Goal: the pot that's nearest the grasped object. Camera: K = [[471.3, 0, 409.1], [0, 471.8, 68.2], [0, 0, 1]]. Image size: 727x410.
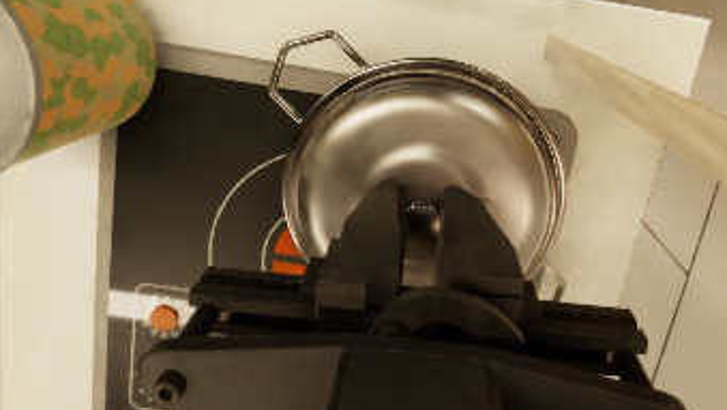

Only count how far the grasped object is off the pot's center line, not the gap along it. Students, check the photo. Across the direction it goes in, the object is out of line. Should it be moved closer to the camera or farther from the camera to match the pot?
Farther

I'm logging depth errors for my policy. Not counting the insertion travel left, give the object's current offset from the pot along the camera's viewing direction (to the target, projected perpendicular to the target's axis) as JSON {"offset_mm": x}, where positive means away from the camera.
{"offset_mm": -1.6}

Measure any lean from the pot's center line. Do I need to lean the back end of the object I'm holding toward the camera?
No.
